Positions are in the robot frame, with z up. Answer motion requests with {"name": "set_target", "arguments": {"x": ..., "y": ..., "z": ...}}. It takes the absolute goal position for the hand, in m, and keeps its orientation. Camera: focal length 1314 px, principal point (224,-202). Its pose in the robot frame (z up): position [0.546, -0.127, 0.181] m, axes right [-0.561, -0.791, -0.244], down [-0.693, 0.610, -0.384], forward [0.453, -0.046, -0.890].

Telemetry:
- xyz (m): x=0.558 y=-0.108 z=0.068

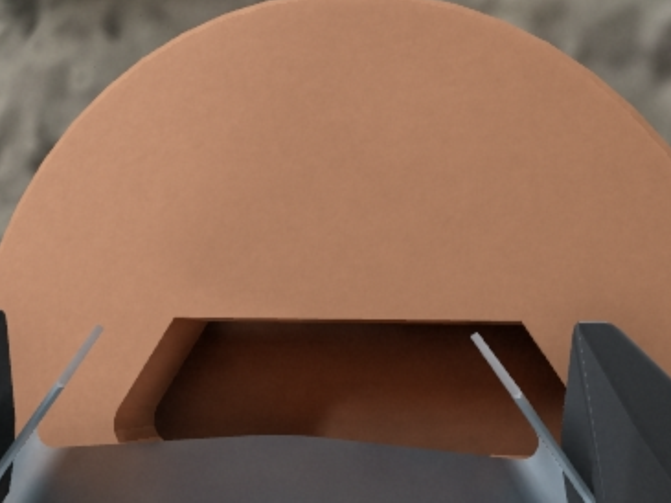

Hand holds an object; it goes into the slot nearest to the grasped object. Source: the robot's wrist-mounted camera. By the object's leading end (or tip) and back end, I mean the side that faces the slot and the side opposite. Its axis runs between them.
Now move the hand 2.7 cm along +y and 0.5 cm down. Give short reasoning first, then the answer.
Now at x=0.558 y=-0.108 z=0.068
Move by x=0.000 y=0.027 z=-0.005
x: 0.558 + 0.000 = 0.558
y: -0.108 + 0.027 = -0.081
z: 0.068 - 0.005 = 0.063
=> {"name": "set_target", "arguments": {"x": 0.558, "y": -0.081, "z": 0.063}}
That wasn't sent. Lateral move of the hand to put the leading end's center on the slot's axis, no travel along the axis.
{"name": "set_target", "arguments": {"x": 0.557, "y": -0.111, "z": 0.068}}
